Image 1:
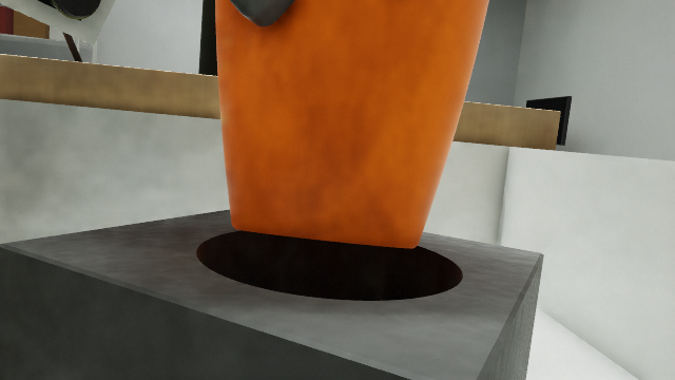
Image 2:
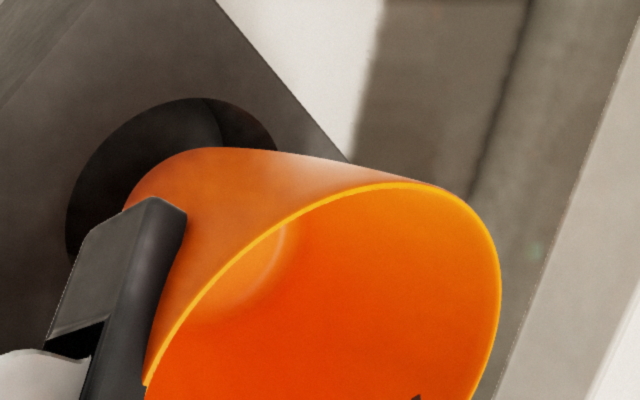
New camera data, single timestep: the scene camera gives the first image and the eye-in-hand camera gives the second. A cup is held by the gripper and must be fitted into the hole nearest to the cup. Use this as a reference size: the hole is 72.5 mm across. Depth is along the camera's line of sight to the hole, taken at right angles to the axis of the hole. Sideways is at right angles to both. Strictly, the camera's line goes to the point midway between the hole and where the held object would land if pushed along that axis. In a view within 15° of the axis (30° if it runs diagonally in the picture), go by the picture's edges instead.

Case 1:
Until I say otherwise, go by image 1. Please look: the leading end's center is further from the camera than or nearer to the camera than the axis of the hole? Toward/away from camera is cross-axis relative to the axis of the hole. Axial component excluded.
nearer
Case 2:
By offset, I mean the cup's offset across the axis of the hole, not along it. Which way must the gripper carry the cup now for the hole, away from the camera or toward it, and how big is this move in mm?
Away from the camera, 2.4 mm.
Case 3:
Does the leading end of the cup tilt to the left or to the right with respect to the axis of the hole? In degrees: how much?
left, 1°
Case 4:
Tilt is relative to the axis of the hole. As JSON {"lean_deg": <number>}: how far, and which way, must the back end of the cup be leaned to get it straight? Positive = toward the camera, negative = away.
{"lean_deg": 11}
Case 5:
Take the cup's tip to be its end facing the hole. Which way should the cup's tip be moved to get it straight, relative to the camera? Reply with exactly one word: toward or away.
away
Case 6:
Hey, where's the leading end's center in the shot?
[324, 238]
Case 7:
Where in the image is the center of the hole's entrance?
[330, 255]
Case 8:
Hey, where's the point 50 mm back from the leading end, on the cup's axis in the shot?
[343, 61]
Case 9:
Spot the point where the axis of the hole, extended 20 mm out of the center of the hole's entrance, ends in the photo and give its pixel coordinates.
[337, 184]
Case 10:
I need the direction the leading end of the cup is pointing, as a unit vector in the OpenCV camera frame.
[-0.10, 0.99, -0.08]
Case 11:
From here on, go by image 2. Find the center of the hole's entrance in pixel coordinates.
[191, 214]
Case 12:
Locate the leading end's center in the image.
[204, 226]
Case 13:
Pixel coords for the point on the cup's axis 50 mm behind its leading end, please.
[279, 308]
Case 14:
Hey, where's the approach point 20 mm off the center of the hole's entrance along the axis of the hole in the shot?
[226, 240]
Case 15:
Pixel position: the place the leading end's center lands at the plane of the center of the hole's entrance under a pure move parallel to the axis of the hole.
[196, 220]
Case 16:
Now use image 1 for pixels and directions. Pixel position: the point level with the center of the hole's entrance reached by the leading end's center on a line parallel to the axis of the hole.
[323, 256]
